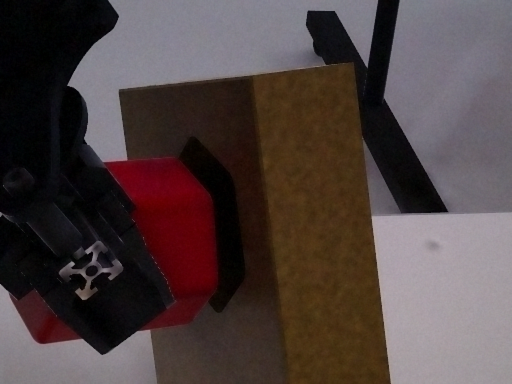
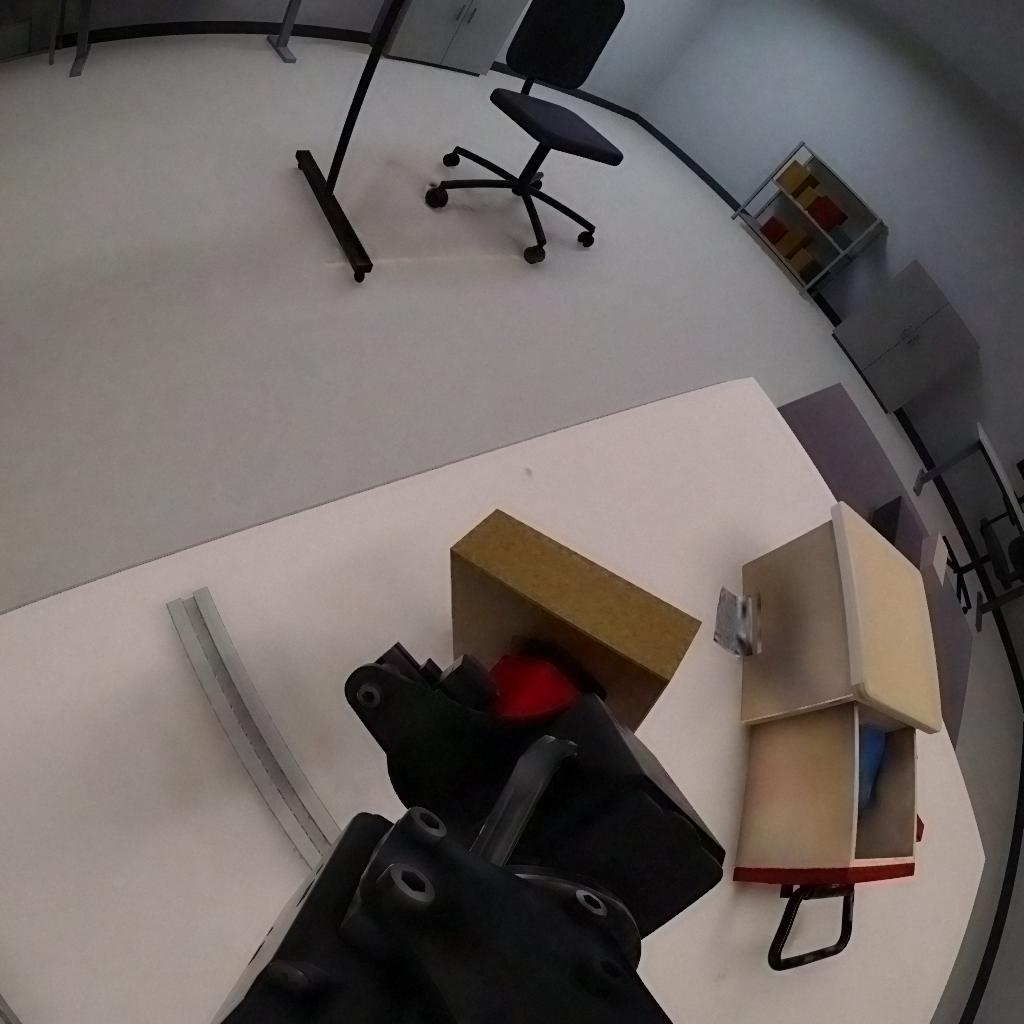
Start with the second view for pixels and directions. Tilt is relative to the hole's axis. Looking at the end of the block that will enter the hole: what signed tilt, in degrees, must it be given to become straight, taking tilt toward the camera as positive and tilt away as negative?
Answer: 4.6°
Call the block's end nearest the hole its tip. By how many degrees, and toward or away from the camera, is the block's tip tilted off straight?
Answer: 4.6 degrees, away from the camera.
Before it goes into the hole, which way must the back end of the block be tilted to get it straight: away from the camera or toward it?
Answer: The back end must be tilted 4.6° away from the camera.
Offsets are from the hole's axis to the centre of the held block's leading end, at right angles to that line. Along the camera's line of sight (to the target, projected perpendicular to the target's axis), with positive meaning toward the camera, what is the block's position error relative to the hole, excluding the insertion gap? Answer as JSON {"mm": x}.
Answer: {"mm": -3.1}
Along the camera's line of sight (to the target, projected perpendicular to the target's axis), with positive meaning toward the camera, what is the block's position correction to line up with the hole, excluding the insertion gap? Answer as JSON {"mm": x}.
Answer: {"mm": 3.1}
